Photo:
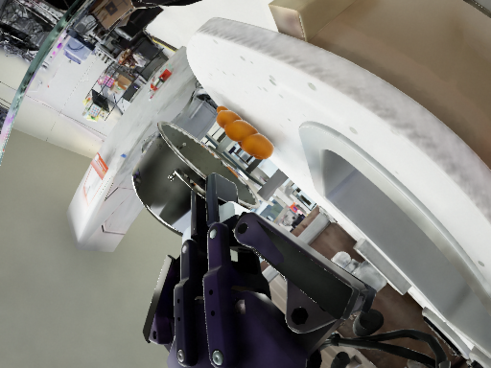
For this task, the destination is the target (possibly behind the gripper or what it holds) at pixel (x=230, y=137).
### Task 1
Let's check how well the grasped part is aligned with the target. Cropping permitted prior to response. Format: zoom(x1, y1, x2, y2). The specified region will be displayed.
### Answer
zoom(120, 90, 280, 250)
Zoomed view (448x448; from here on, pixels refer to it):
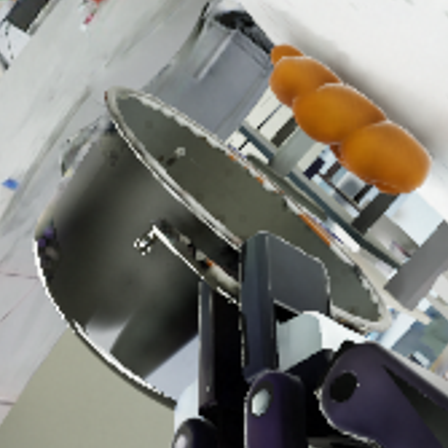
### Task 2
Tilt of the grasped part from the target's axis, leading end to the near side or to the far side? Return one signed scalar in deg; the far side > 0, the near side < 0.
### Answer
-3
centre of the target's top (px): (308, 133)
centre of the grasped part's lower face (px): (256, 199)
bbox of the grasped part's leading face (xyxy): [108, 84, 392, 328]
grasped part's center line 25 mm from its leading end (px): (213, 250)
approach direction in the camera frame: [0.67, -0.74, -0.09]
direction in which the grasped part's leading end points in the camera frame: [0.66, -0.73, -0.15]
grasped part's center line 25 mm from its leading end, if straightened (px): (212, 250)
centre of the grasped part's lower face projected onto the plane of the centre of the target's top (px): (311, 136)
